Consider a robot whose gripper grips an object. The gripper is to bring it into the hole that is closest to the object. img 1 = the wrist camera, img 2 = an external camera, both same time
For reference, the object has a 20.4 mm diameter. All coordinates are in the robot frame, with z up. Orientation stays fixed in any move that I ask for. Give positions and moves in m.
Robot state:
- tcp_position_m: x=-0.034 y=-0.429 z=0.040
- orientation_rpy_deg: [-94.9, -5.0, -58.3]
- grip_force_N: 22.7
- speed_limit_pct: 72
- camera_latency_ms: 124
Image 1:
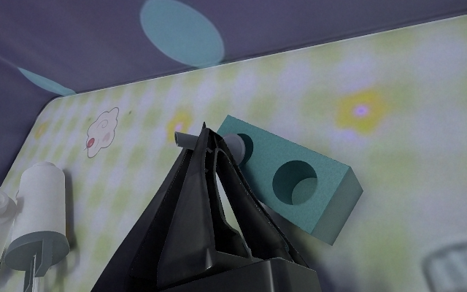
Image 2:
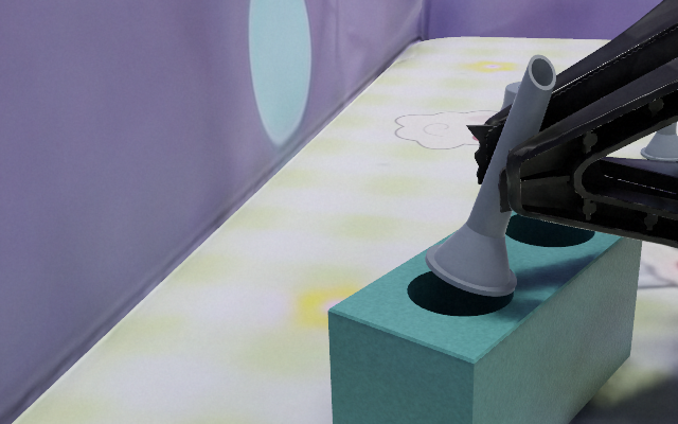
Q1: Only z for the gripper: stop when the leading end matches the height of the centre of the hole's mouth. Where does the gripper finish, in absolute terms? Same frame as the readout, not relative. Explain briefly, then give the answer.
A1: Now at x=-0.034 y=-0.429 z=0.040
Move by x=0.000 y=0.000 z=-0.005
x: -0.034 + 0.000 = -0.034
y: -0.429 + 0.000 = -0.429
z: 0.040 - 0.005 = 0.035
Final answer: x=-0.034 y=-0.429 z=0.035
